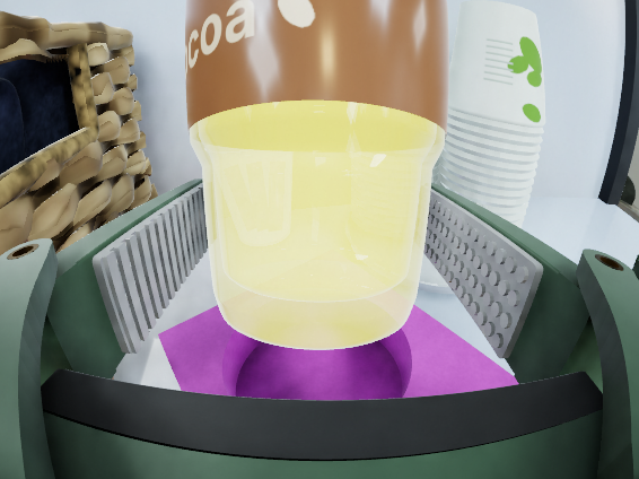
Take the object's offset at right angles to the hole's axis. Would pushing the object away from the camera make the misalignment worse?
Yes

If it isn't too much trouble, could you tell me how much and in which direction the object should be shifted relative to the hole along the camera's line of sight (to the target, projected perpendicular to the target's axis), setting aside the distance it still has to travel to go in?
8 mm toward the camera

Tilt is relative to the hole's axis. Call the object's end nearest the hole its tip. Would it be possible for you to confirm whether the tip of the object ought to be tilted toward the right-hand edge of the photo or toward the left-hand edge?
It ought to be tilted toward the right-hand edge.

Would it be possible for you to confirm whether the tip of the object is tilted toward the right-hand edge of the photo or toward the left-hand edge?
It is tilted toward the left-hand edge.

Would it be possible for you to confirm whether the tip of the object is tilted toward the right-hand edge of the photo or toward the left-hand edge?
It is tilted toward the left-hand edge.

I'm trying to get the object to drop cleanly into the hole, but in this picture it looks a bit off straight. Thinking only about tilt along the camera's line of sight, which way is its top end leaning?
Away from the camera

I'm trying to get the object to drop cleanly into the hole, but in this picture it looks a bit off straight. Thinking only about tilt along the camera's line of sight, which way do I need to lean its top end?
Toward the camera
